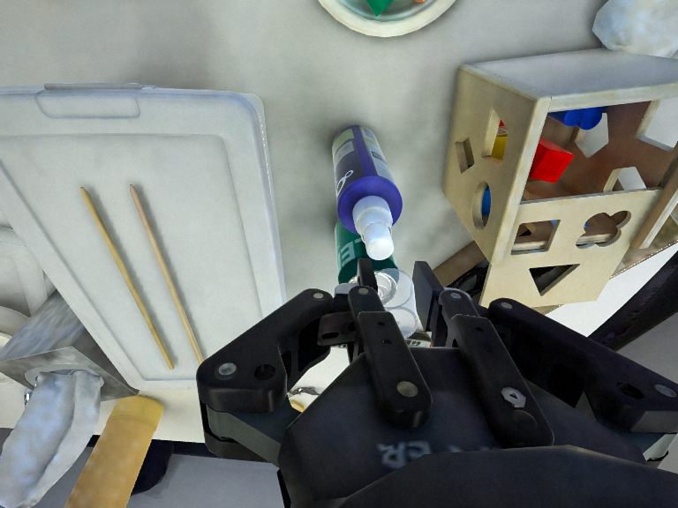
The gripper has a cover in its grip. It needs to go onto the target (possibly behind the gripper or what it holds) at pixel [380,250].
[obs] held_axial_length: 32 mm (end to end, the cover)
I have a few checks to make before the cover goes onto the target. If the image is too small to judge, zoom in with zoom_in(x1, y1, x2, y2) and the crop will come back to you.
zoom_in(300, 230, 470, 400)
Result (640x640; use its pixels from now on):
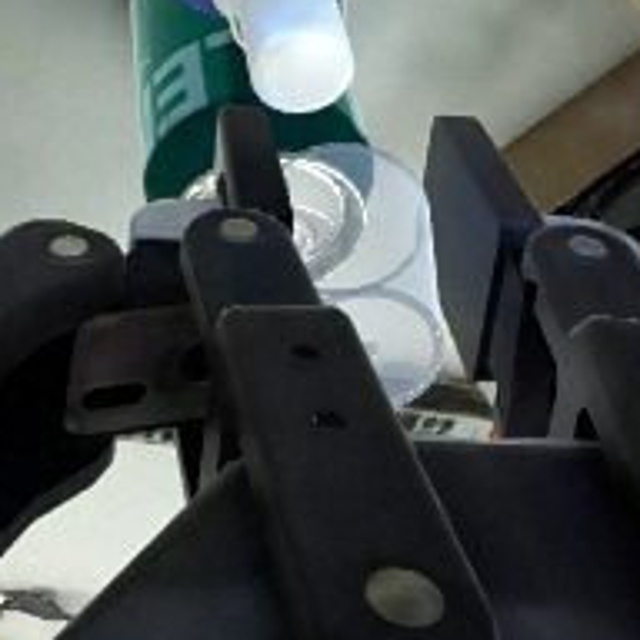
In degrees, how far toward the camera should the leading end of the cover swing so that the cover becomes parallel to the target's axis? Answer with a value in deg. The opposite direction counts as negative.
15
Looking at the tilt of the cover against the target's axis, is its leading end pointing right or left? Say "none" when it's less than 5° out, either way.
none
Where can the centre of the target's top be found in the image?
[303, 75]
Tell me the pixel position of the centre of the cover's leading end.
[339, 220]
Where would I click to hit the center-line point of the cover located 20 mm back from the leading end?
[355, 299]
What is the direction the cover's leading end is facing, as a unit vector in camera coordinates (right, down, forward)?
[0.04, -0.42, 0.91]
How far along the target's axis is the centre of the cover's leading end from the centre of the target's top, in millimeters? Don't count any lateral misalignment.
34 mm
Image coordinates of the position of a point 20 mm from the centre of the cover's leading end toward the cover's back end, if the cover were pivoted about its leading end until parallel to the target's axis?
[366, 325]
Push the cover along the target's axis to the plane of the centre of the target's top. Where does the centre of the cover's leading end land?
[303, 77]
